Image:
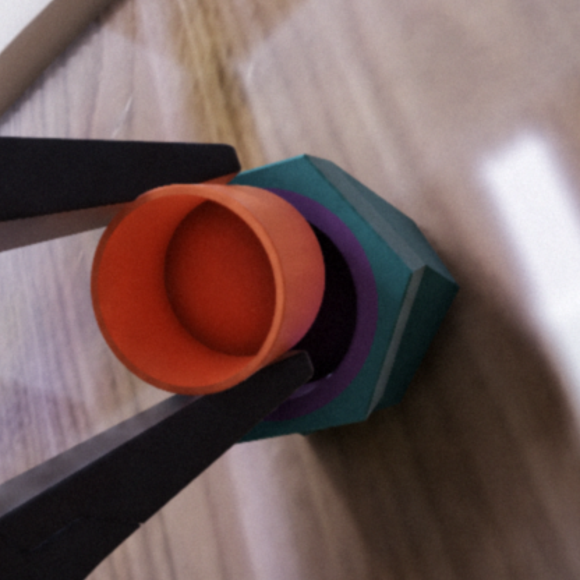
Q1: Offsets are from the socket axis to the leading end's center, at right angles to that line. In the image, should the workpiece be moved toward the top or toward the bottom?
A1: Bottom
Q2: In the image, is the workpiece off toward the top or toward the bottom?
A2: Top
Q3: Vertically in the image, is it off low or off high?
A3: High
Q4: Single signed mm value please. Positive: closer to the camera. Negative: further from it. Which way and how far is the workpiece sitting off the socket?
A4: -1.1
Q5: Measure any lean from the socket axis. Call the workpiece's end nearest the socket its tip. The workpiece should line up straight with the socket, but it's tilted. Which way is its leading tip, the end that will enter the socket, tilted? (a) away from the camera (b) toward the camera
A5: b
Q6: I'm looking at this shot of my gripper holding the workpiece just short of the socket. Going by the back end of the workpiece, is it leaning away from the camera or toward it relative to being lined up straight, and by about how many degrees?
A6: Away from the camera, 2.0°
